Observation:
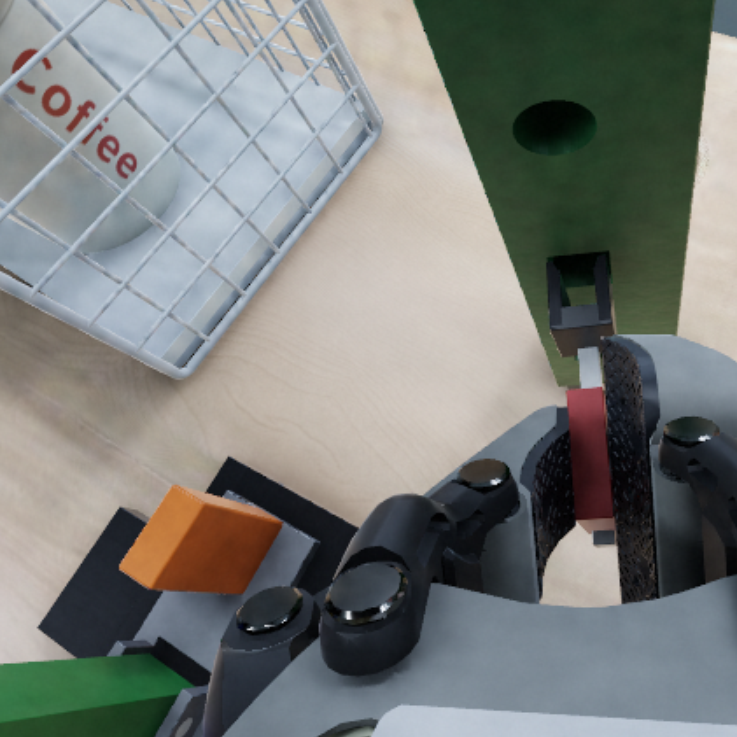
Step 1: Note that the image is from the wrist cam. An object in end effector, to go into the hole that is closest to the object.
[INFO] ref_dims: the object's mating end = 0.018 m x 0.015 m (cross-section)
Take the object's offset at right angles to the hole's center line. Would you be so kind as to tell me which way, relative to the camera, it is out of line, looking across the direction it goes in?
Toward the camera

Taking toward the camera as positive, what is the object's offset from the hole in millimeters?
3.7 mm

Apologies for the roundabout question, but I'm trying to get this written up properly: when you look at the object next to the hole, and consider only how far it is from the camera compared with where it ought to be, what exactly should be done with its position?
Move it farther from the camera

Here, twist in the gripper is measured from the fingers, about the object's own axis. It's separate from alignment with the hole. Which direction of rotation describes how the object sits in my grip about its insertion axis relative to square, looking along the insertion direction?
Counterclockwise

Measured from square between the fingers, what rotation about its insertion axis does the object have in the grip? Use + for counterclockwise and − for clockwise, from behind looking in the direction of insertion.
5°
